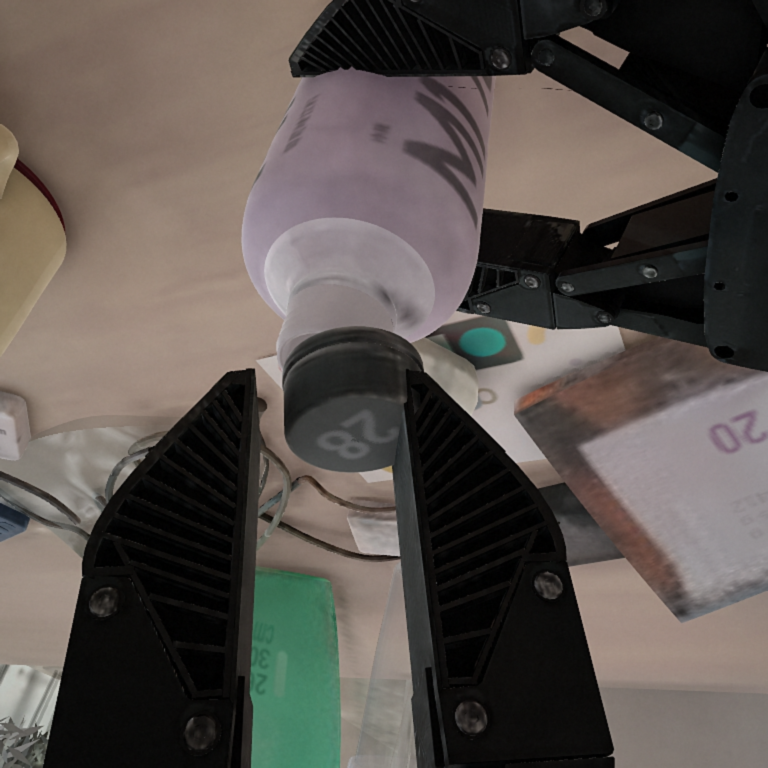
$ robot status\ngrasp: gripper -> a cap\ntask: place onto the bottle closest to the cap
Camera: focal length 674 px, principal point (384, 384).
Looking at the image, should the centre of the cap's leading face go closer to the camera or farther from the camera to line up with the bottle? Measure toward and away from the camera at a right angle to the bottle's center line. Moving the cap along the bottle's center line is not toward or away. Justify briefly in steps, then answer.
Leading end at (353, 372), bottle at (328, 366)
Gap along the axis ≈ 3.9 mm
Pushed straight on, it lands at (356, 359)
Its miss has a component of 13.4 px closer to the camera
Scale that way ≈ 2.83 px/mm
Offset = 13.4 / 2.83 = 4.7 mm
=> Farther

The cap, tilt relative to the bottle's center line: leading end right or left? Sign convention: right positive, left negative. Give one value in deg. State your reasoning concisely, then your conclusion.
Leading end at (353, 372)
10 mm back along its center line: (355, 409)
If it were straight, that would be at (344, 408)
The difference has a component of 10.5 px right
At about 4.78 px/mm, that's 10.5 / 4.78 = 2.2 mm
Its back end leans asin(2.2 / 10) = 13° that way, so its leading end points left
=> -13
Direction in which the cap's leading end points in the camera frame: [-0.08, -0.79, 0.61]
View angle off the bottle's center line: 51°
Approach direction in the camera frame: [0.15, -0.77, 0.62]
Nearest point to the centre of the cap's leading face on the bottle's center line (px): (325, 379)
